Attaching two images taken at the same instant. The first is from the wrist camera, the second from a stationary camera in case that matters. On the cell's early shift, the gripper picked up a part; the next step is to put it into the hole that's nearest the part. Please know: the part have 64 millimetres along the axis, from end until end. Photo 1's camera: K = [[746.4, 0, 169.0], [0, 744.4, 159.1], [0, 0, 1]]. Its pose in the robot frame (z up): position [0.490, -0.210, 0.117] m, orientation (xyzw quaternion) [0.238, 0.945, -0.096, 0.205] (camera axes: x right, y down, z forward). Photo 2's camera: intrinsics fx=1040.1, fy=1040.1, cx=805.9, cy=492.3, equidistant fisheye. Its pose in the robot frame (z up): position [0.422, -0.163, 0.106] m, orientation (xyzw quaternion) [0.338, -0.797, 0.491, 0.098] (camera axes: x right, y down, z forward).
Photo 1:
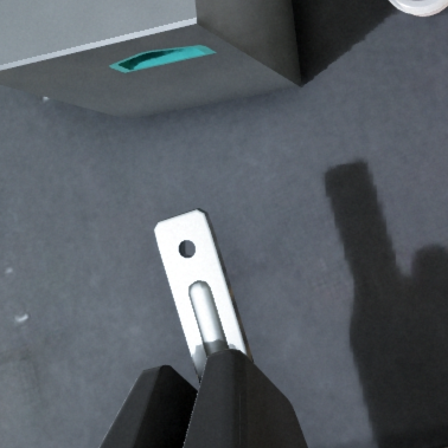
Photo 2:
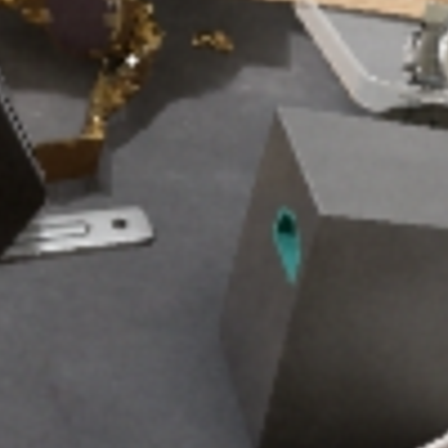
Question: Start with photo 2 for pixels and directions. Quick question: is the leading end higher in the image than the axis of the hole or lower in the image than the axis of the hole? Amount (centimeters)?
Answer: 0.0 cm

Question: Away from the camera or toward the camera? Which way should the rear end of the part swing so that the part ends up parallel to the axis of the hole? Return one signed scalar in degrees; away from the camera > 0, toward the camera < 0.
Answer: 8

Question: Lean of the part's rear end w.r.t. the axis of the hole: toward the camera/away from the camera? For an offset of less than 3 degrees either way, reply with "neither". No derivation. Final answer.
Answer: toward
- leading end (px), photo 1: (178, 214)
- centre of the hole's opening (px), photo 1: (157, 57)
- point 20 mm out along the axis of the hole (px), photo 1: (172, 217)
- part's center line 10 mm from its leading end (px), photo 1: (203, 296)
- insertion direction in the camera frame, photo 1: [-0.09, -0.99, 0.14]
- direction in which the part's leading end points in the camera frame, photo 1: [-0.29, -0.95, 0.16]
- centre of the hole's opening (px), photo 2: (288, 237)
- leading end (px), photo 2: (149, 224)
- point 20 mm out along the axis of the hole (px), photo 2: (146, 228)
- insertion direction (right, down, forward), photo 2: [0.68, -0.04, 0.73]
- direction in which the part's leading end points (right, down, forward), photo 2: [0.60, -0.21, 0.77]
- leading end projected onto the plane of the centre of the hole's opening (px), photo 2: (292, 234)
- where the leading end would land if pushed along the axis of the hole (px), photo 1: (163, 53)

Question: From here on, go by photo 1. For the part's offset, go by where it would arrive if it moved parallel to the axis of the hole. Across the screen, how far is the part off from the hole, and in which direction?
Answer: 1 mm to the right

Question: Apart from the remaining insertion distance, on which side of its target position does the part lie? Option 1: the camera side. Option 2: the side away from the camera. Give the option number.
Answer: 1

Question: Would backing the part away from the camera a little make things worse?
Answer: No
